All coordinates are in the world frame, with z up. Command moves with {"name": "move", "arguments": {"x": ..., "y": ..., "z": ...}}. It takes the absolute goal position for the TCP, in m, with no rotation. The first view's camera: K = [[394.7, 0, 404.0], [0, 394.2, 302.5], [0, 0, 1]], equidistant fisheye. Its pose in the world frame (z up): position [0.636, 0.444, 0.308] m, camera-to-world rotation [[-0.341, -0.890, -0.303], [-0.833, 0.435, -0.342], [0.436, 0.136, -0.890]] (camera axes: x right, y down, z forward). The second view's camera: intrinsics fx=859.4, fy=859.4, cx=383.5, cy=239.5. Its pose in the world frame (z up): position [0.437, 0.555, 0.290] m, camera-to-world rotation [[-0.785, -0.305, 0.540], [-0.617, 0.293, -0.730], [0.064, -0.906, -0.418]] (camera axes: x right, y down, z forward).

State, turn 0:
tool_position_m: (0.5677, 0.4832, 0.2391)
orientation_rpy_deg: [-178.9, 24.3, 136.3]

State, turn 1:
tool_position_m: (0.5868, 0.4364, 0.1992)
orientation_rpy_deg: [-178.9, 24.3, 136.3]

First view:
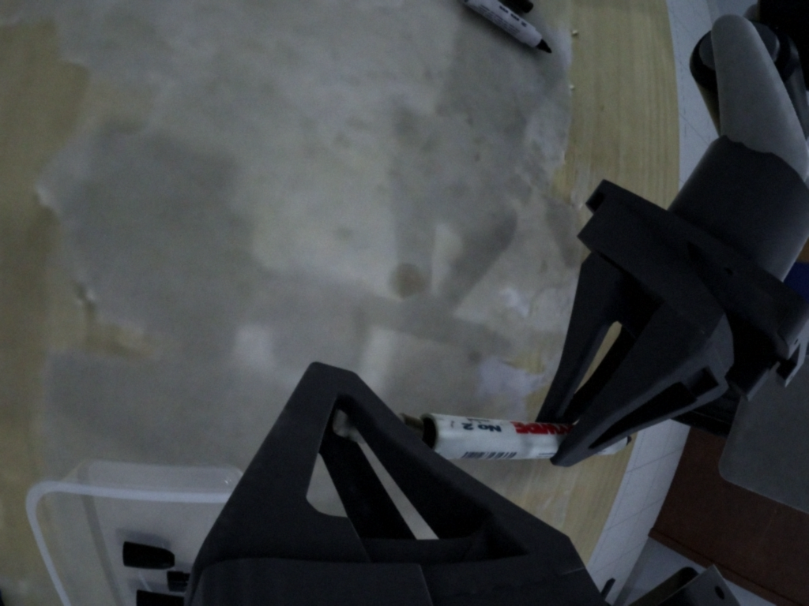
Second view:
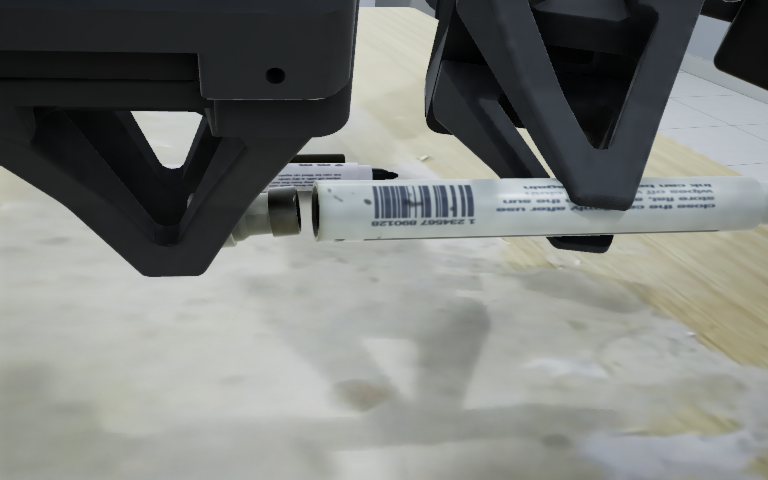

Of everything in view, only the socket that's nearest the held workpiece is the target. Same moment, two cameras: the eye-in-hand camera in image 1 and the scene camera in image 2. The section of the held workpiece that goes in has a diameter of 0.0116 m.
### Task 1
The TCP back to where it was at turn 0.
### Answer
{"name": "move", "arguments": {"x": 0.5677, "y": 0.4832, "z": 0.2391}}
